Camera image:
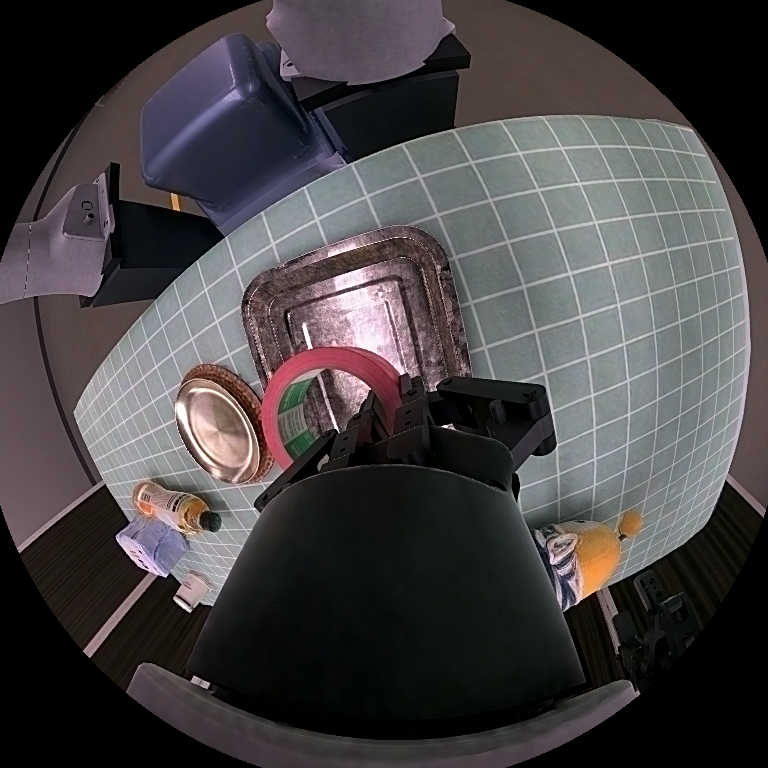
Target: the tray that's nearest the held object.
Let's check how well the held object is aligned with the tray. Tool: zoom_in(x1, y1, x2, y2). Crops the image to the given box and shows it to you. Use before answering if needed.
zoom_in(190, 160, 650, 620)
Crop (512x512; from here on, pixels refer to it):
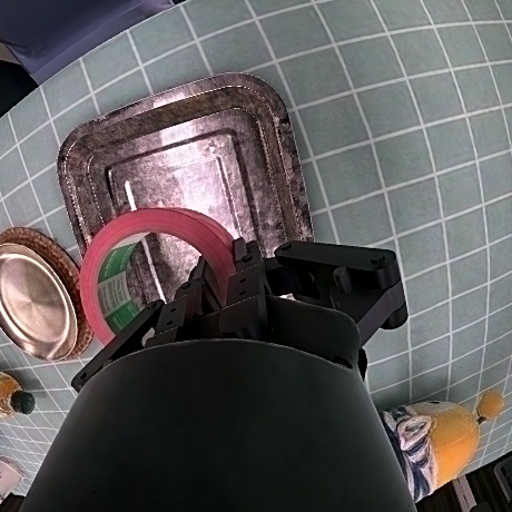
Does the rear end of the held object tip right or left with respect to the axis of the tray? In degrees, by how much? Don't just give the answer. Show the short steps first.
Leading end at (175, 281)
30 mm back along its center line: (162, 293)
If it were straight, that would be at (162, 300)
The difference has a component of 0.2 px right
At about 1.57 px/mm, that's 0.2 / 1.57 = 0.1 mm
Its rear end leans asin(0.1 / 30) = 0° that way
=> 0°
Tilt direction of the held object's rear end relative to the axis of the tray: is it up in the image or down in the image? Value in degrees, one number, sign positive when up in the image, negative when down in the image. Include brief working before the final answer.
Leading end at (175, 281)
30 mm back along its center line: (162, 293)
If it were straight, that would be at (162, 300)
The difference has a component of 7.1 px up in the image
At about 1.48 px/mm, that's 7.1 / 1.48 = 4.8 mm
Its rear end leans asin(4.8 / 30) = 9° that way, so its leading end points down in the image
=> +9
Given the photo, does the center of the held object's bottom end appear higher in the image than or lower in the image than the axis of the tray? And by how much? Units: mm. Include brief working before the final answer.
Leading end at (175, 281), tray at (190, 264)
Gap along the axis ≈ 22.6 mm
Pushed straight in, it lands at (183, 269)
Its miss has a component of 5.8 px down in the image
Scale that way ≈ 1.24 px/mm
Offset = 5.8 / 1.24 = 4.7 mm
=> Lower, 4.7 mm
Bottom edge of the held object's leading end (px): (176, 347)
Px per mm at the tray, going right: 1.3
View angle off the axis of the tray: 24°
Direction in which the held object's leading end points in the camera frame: [0.15, -0.14, 0.98]
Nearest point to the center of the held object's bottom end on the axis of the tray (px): (183, 275)
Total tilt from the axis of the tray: 9°
